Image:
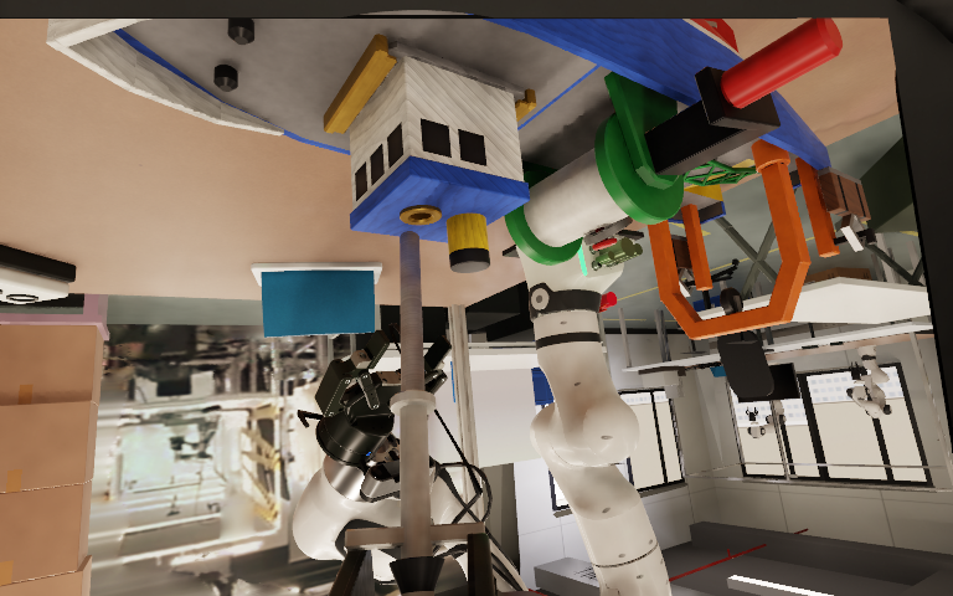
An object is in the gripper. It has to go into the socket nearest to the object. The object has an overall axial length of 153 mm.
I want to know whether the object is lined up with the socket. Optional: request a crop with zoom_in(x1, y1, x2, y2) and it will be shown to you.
zoom_in(360, 190, 490, 320)
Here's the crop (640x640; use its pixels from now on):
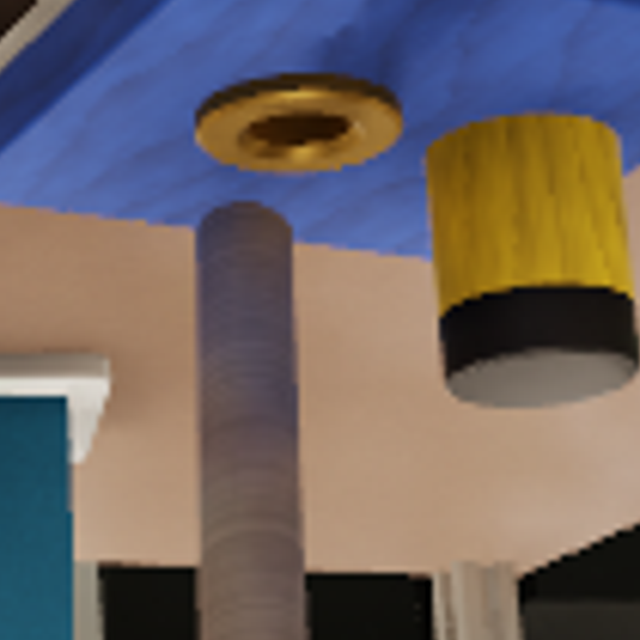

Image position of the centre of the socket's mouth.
(300, 137)

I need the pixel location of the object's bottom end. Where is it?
(243, 218)

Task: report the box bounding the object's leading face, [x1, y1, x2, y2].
[199, 188, 288, 247]

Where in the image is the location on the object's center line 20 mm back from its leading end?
(248, 409)

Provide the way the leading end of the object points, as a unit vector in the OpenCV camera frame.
[-0.09, -0.83, 0.56]

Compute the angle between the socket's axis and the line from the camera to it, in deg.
68

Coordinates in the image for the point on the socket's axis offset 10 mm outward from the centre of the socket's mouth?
(308, 252)

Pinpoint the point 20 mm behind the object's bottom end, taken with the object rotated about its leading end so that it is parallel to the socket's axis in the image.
(259, 448)

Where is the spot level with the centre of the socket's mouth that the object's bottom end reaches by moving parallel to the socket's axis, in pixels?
(240, 167)

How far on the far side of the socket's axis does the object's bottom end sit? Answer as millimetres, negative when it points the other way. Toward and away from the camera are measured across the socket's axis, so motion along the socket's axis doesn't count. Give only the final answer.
6

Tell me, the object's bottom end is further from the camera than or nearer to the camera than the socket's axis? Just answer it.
further

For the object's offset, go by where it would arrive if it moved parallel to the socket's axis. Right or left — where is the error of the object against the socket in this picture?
Left

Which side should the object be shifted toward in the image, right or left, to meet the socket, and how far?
Right, 5 mm

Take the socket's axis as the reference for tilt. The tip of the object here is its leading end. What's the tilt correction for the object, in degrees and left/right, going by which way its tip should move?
2° left

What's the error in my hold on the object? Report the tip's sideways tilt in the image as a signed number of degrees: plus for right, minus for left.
2°

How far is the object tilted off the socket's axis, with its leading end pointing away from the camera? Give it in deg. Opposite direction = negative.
21

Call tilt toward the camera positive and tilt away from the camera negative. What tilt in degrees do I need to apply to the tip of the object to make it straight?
+21°

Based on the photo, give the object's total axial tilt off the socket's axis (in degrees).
21
